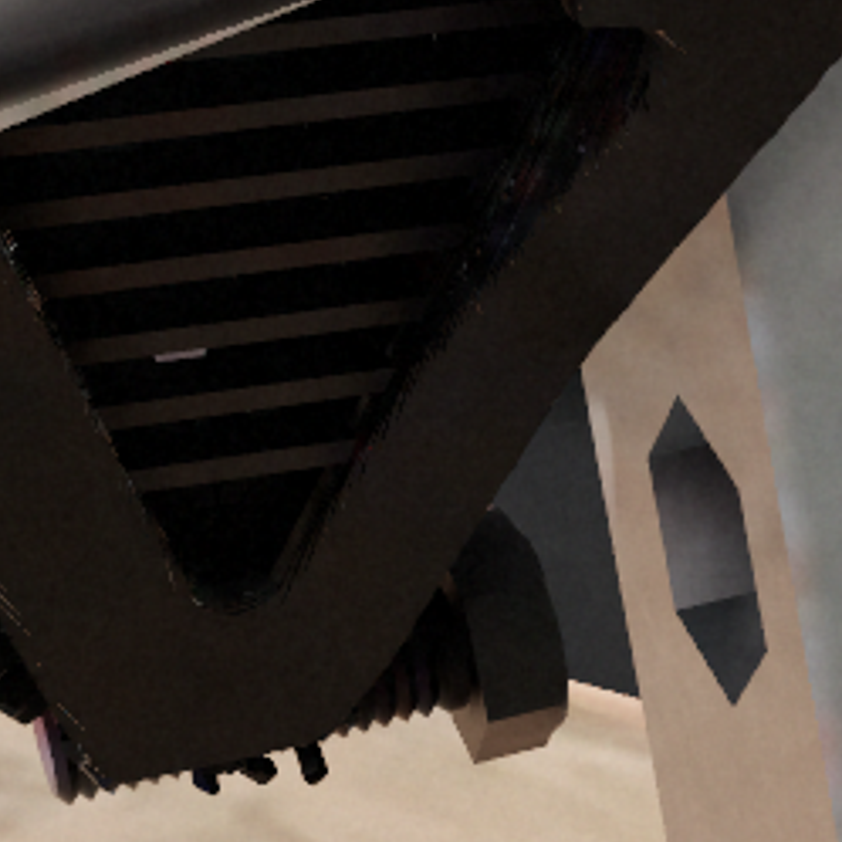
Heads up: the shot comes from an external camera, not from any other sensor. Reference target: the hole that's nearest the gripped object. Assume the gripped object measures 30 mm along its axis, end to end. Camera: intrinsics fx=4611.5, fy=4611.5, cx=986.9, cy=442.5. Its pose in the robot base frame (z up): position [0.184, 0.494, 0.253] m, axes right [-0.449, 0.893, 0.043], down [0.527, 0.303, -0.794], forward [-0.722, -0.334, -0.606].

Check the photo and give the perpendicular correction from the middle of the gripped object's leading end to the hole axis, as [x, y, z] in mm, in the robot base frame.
[-1.2, -1.5, 0.9]
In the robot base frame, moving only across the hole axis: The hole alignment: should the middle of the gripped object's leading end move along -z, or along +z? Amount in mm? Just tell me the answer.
+z, 0.9 mm
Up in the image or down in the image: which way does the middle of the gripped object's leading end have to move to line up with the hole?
Up
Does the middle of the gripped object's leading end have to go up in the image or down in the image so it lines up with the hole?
Up
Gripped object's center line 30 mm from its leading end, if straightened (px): (47, 740)
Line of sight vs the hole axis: 74°
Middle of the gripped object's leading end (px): (535, 624)
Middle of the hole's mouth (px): (705, 552)
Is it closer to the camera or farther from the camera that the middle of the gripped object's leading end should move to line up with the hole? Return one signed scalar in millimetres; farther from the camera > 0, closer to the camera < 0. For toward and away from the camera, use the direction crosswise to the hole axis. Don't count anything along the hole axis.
0.9
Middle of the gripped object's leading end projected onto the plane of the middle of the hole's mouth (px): (716, 581)
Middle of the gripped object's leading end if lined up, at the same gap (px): (525, 594)
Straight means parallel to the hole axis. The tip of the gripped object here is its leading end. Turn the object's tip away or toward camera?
away
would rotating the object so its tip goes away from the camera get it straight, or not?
yes
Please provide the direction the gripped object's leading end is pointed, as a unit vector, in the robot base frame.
[-0.76, 0.65, 0.03]
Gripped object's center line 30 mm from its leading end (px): (46, 744)
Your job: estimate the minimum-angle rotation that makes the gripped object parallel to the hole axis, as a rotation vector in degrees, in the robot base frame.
[-1, -1, 1]
